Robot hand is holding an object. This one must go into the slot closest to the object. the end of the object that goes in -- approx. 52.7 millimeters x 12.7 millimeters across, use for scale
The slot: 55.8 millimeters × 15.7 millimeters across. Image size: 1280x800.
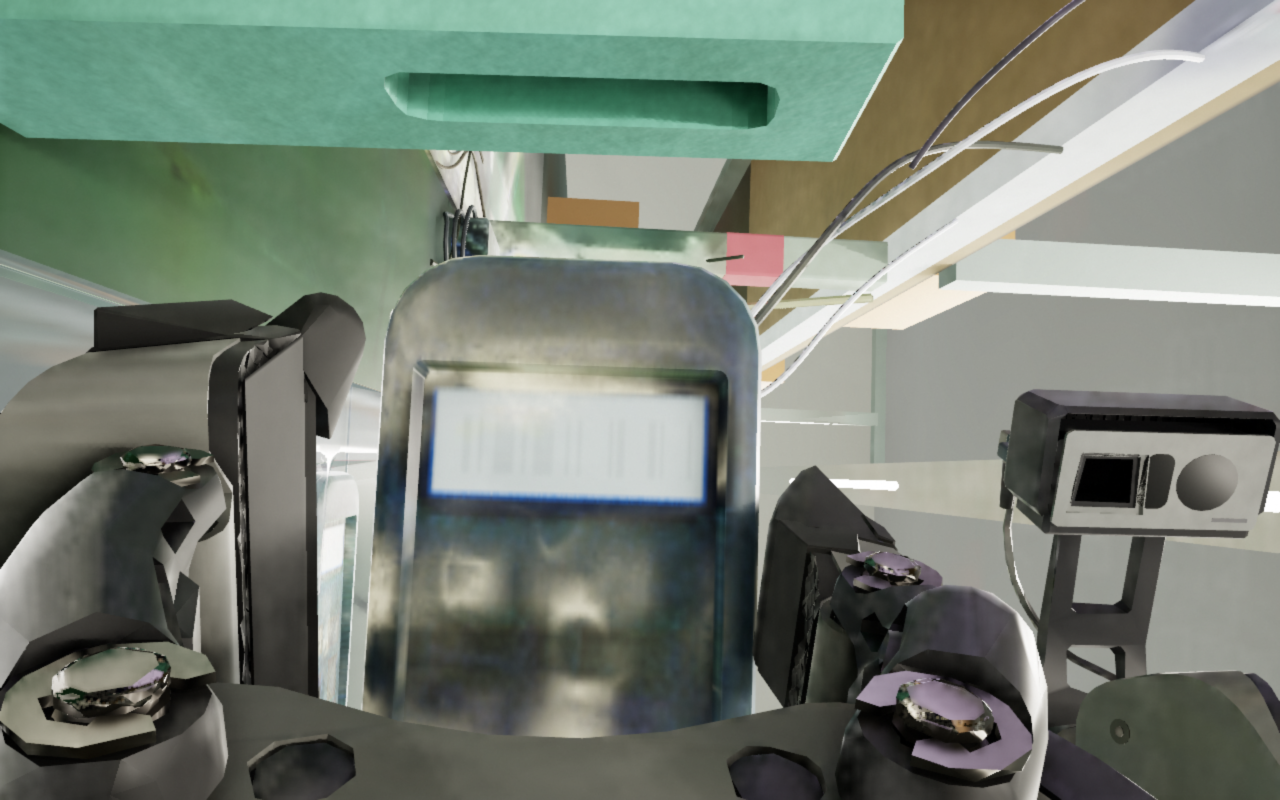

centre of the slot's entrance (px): (583, 102)
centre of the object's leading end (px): (577, 262)
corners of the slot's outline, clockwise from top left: (373, 71), (785, 83), (769, 130), (405, 120)
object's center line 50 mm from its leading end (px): (564, 612)
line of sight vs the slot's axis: 66 deg
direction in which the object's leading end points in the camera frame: [0.03, -0.99, 0.11]
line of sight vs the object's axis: 75 deg
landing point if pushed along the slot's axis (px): (584, 113)
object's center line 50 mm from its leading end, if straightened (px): (562, 612)

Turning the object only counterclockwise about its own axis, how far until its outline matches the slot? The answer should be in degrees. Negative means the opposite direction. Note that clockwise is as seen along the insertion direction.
+2

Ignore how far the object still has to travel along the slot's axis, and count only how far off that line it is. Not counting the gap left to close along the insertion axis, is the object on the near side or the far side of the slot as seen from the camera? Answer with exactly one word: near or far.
far

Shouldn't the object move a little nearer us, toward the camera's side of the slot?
Yes
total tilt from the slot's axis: 0 deg
